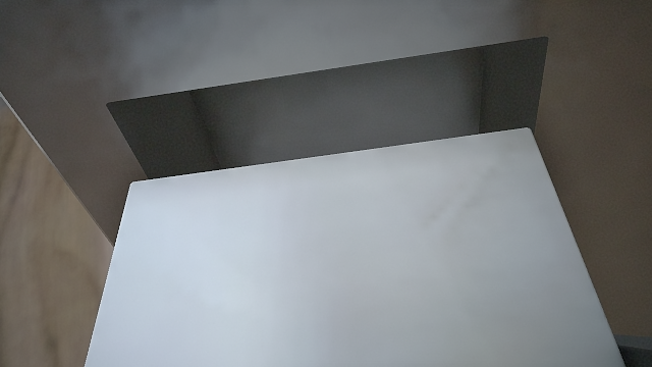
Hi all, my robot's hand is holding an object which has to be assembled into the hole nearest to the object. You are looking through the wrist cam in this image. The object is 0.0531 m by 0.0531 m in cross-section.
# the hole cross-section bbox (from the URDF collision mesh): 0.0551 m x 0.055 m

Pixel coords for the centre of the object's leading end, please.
(349, 265)

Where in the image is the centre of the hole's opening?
(347, 210)

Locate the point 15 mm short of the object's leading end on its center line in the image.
(355, 350)

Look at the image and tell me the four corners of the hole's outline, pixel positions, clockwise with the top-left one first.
(104, 103), (550, 35), (510, 281), (226, 314)

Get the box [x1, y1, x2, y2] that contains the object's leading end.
[129, 125, 530, 351]

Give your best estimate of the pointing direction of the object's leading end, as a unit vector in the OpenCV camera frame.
[-0.04, -0.75, 0.66]

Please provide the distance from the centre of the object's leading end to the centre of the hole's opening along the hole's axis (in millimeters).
4.1 mm

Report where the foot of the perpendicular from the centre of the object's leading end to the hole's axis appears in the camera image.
(349, 231)

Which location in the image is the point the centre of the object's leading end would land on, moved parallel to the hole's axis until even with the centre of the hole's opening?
(347, 244)

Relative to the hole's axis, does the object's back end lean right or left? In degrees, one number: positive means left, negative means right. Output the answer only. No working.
0

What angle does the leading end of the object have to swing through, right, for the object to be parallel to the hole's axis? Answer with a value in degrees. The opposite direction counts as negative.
0

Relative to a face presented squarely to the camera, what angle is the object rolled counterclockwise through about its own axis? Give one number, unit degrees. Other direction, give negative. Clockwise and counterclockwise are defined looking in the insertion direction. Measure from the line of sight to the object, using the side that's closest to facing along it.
5

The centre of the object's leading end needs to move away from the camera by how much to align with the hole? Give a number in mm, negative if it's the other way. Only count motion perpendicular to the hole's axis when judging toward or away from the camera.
-9.2

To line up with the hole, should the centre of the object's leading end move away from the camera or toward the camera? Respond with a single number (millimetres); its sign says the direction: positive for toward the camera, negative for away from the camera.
9.2

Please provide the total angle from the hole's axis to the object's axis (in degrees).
0 deg
